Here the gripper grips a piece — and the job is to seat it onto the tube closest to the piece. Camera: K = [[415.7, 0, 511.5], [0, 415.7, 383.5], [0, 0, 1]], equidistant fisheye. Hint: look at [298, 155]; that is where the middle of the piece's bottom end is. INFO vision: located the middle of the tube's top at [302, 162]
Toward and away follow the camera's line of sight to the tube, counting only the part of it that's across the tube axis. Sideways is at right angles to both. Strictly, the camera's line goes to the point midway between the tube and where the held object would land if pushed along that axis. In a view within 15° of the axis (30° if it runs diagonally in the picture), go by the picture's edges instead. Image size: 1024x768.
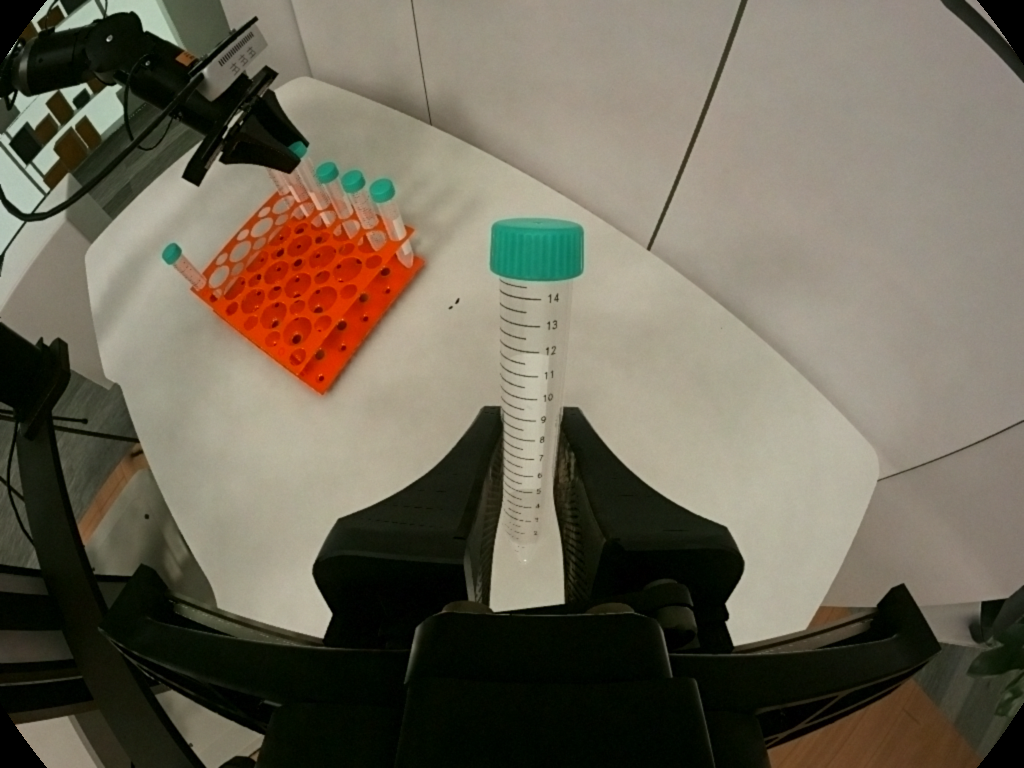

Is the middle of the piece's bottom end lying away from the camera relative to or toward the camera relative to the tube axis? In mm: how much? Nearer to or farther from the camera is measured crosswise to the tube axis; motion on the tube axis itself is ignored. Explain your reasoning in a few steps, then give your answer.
Lower end at [298, 155], tube at [302, 162]
Gap along the axis ≈ 7.6 mm
Pushed straight on, it lands at [300, 160]
Its miss has a component of 2.0 px away from the camera
Scale that way ≈ 0.48 px/mm
Offset = 2.0 / 0.48 = 4.2 mm
=> 4.2 mm away
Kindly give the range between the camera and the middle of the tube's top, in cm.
44.0 cm
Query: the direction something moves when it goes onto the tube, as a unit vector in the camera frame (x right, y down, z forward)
[0.02, 0.36, 0.93]
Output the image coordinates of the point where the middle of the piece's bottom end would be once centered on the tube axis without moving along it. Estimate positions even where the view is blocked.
[299, 156]
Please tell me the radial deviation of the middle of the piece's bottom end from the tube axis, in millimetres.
4.3
